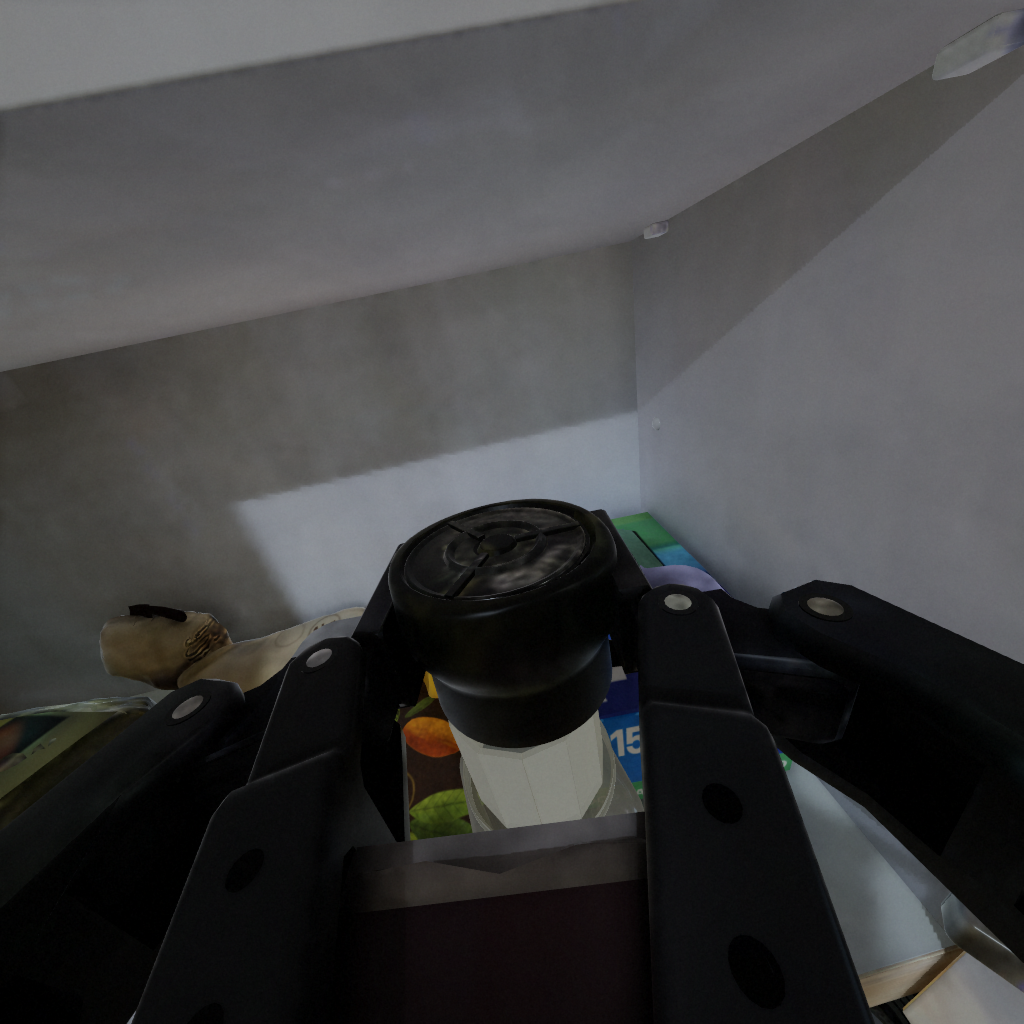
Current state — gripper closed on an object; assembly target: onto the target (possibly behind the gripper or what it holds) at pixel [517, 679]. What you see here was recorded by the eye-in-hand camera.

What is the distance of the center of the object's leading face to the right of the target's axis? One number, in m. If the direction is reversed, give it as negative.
0.0024

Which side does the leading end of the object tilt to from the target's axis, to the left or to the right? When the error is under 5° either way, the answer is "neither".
neither

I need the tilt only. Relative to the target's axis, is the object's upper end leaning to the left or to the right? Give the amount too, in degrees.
1° right

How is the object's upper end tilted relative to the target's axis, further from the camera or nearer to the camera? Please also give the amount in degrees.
3° further

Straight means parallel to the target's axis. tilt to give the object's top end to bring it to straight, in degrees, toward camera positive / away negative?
+3°

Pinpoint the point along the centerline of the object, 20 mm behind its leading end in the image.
(509, 607)

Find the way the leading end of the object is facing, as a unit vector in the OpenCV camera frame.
[0.18, 0.91, 0.38]

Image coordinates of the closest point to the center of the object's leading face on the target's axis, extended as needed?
(514, 669)

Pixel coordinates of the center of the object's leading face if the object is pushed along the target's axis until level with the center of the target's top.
(525, 677)

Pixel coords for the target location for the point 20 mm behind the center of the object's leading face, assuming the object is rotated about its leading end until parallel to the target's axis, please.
(508, 610)
